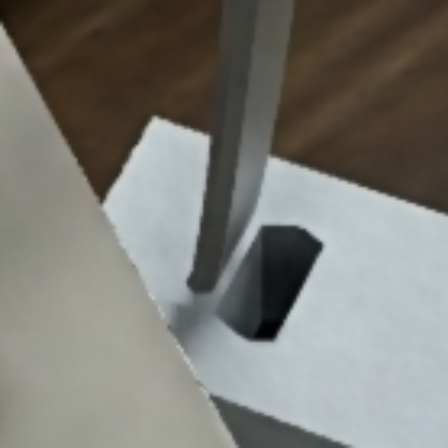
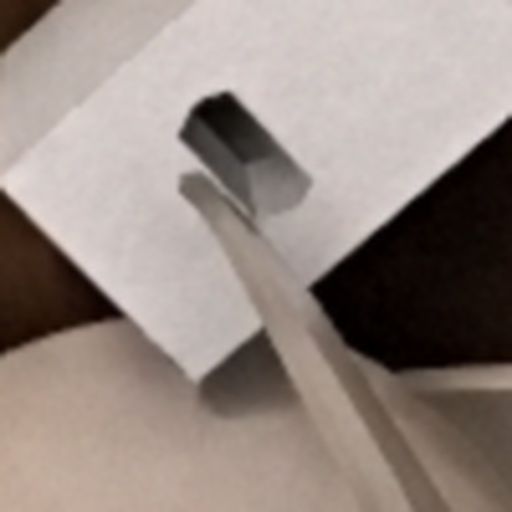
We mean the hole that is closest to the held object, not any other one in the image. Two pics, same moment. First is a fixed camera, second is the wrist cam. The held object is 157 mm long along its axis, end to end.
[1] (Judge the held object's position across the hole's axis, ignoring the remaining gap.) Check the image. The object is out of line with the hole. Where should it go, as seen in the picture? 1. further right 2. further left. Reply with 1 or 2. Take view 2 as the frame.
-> 1
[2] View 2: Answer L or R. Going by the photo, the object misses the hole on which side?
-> L
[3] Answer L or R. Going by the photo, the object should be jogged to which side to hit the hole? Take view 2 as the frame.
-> R
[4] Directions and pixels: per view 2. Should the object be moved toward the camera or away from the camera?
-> toward the camera
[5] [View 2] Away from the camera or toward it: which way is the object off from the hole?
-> away
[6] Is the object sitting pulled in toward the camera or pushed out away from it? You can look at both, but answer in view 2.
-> Pushed out away from the camera, 3.1 mm.
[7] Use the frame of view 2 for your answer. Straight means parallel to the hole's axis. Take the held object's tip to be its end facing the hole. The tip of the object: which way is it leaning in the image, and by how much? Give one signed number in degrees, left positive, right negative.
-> 6°
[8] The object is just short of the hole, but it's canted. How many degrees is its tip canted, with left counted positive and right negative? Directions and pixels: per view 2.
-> +6°
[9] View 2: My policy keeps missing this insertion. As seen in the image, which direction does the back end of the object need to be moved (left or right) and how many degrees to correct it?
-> Left, 6 degrees
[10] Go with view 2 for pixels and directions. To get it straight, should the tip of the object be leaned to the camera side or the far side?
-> Lean it 2° to the camera side.
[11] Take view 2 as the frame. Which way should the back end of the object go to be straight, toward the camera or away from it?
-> Away from the camera, by 2°.
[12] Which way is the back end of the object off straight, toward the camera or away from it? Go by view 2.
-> Toward the camera, by 2°.
